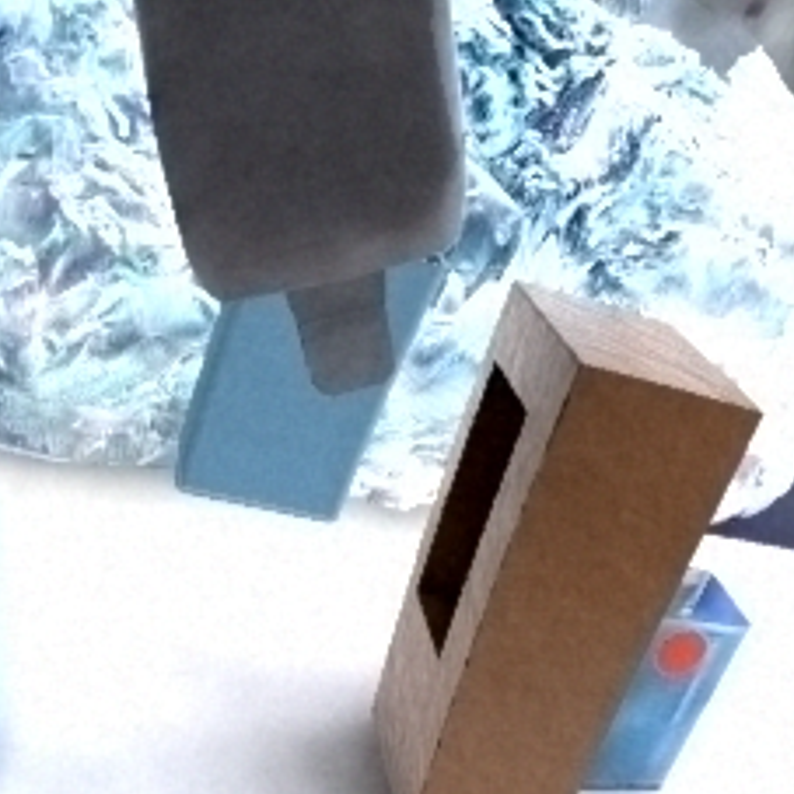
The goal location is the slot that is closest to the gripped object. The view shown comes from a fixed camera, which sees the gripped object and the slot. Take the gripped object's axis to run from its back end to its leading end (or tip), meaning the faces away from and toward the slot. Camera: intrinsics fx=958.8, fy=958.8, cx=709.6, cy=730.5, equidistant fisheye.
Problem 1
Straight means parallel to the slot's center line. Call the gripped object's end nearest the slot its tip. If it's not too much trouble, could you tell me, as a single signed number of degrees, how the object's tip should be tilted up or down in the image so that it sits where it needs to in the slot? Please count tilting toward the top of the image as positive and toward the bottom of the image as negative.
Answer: +5°
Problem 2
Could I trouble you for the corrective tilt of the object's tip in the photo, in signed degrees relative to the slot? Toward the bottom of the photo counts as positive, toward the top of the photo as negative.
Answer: -5°
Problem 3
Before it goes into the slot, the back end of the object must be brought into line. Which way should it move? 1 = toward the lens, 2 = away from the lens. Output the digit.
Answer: 2
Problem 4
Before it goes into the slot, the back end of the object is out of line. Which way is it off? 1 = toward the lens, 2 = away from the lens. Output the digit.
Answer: 1
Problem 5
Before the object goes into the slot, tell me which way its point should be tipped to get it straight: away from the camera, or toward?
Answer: Toward
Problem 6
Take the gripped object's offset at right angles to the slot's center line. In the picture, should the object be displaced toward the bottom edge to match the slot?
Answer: Yes
